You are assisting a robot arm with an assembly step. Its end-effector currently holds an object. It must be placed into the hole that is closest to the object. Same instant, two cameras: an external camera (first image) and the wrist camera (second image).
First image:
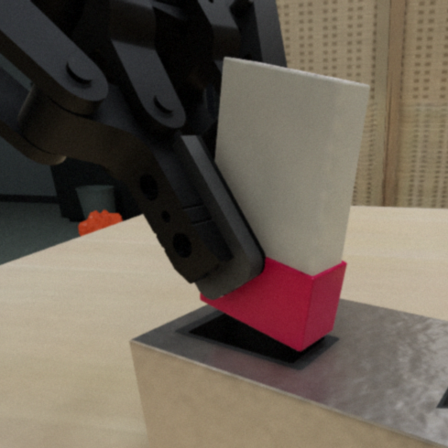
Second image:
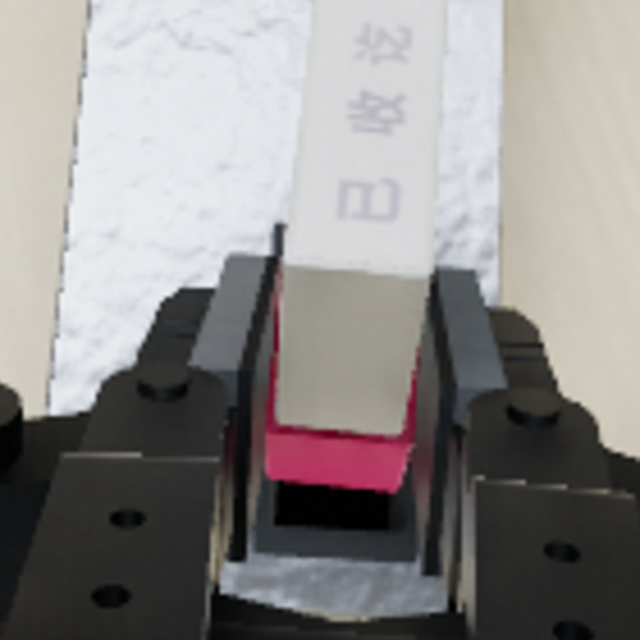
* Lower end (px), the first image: (265, 314)
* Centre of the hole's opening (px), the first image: (255, 334)
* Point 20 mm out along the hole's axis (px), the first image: (252, 274)
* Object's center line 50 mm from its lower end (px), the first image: (287, 139)
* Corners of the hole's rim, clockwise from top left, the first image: (187, 332), (227, 312), (326, 337), (292, 364)
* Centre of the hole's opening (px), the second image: (342, 386)
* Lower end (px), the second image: (344, 349)
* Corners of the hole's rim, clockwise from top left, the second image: (283, 248), (414, 255), (405, 533), (267, 525)
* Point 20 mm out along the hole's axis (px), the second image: (346, 365)
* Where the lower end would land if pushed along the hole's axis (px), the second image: (342, 358)
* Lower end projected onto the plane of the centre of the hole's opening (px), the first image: (266, 337)
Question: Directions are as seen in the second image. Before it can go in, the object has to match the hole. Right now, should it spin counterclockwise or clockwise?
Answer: counterclockwise
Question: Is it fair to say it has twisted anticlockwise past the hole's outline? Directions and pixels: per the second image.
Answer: No
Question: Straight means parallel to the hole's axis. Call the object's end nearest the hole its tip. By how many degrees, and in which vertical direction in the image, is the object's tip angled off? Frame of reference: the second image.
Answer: 11° down
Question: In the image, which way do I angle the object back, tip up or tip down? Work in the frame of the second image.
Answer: Tip up
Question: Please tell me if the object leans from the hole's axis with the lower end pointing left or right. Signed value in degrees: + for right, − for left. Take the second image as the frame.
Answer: -1
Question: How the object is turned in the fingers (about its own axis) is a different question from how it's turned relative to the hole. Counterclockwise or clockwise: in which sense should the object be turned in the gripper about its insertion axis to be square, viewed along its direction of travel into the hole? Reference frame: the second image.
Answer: Counterclockwise
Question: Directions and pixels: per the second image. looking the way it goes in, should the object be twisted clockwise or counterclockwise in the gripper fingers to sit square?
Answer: counterclockwise
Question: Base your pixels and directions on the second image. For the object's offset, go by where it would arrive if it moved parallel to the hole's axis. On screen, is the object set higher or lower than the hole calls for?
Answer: higher
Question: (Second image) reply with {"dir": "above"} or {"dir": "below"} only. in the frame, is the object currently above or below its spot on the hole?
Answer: {"dir": "above"}
